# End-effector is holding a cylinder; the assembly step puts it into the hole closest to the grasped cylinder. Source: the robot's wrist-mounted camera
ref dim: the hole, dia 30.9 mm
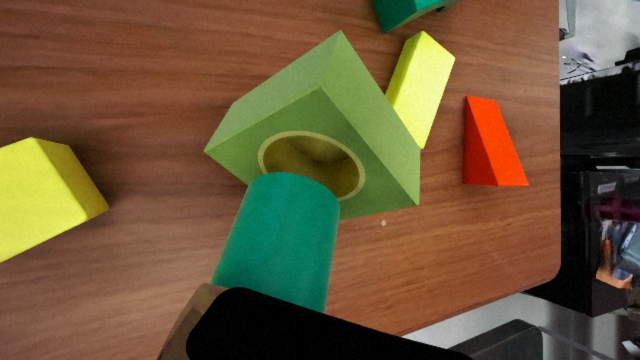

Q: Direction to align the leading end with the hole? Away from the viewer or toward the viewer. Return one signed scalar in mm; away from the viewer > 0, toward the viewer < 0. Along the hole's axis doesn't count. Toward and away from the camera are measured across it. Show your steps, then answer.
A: Leading end at (293, 201), hole at (310, 171)
Gap along the axis ≈ 7.8 mm
Pushed straight in, it lands at (300, 181)
Its miss has a component of 12.7 px away from the viewer
Scale that way ≈ 1.8 px/mm
Offset = 12.7 / 1.8 = 7.1 mm
So: -7.1
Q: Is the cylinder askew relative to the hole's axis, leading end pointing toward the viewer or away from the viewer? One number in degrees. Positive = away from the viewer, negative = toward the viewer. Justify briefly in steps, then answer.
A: Leading end at (293, 201)
20 mm back along its center line: (276, 260)
If it were straight, that would be at (274, 260)
The difference has a component of 0.4 px toward the viewer
At about 1.22 px/mm, that's 0.4 / 1.22 = 0.3 mm
Its rear end leans asin(0.3 / 20) = 1° that way, so its leading end points away from the viewer
So: 1
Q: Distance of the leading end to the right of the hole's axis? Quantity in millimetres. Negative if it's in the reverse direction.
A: -2.1
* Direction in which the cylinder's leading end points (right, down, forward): [0.18, -0.78, 0.60]
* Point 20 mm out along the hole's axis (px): (293, 227)
